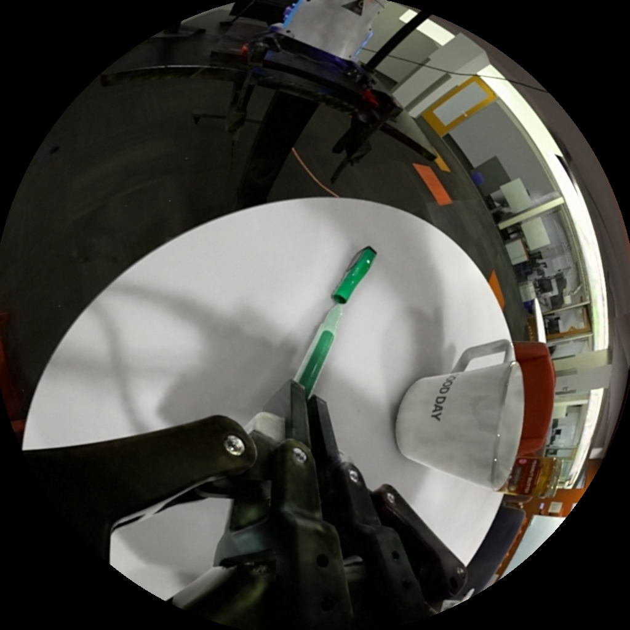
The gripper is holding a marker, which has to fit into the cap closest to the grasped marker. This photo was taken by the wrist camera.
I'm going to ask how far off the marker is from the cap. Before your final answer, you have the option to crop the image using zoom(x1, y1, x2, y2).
zoom(290, 260, 390, 360)
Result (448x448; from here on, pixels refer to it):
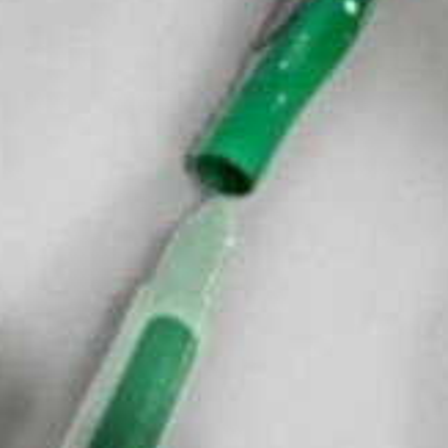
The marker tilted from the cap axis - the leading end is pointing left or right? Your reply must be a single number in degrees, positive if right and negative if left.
-5
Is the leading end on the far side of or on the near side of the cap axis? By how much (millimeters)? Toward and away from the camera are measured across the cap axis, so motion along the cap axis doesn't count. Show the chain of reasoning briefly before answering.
Leading end at (232, 178), cap at (223, 175)
Gap along the axis ≈ 0.9 mm
Pushed straight in, it lands at (235, 174)
Its miss has a component of 7.4 px to the near side
Scale that way ≈ 3.51 px/mm
Offset = 7.4 / 3.51 = 2.1 mm
=> near side, 2.1 mm
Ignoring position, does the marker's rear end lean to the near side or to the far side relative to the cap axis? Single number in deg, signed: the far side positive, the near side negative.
-14
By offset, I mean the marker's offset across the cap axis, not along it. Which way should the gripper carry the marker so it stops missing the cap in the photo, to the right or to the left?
It should carry it to the left.
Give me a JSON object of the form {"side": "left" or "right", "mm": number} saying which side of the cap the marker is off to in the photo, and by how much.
{"side": "right", "mm": 1.4}
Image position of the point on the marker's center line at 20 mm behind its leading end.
(188, 279)
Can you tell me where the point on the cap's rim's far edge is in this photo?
(215, 188)
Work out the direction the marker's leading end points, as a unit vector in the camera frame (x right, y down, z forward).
[0.37, -0.70, 0.61]
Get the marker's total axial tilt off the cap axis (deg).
15°
